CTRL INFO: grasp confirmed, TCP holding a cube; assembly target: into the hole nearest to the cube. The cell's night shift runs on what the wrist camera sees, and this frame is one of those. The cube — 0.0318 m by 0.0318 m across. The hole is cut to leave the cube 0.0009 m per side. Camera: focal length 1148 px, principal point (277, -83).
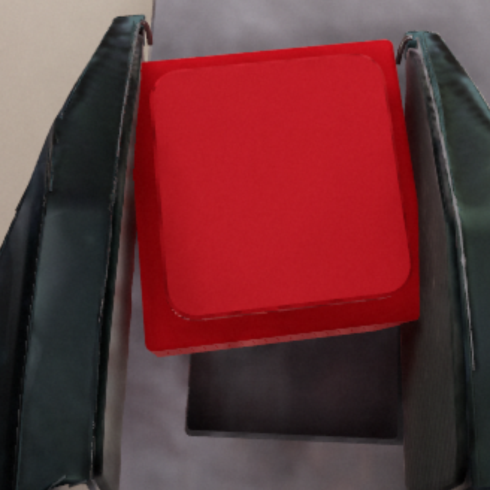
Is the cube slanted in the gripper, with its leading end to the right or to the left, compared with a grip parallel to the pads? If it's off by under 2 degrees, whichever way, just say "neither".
neither
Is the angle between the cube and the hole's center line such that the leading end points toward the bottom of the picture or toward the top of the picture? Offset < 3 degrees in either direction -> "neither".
neither
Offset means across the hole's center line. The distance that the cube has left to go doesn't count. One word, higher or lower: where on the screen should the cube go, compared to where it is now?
lower
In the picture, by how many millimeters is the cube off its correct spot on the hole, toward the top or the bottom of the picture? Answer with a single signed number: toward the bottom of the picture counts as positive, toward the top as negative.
-11.6 mm
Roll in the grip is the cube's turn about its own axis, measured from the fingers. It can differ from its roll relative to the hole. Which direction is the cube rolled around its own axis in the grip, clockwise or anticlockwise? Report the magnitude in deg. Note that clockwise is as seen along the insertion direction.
anticlockwise, 9 degrees
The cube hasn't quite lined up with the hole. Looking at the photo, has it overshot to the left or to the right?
It has overshot to the left.
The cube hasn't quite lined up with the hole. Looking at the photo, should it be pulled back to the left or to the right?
It should be pulled back to the right.
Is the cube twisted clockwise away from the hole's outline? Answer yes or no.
No
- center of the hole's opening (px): (308, 314)
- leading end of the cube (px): (256, 226)
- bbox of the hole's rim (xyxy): [184, 190, 424, 446]
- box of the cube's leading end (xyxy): [137, 106, 381, 357]
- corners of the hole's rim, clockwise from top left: (200, 190), (423, 202), (424, 446), (184, 435)
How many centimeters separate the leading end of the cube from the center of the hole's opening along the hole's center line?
Unclear when looking along the axis: probably 0.00 to 1.70 cm. A side view would help.
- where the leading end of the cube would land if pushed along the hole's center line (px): (255, 231)
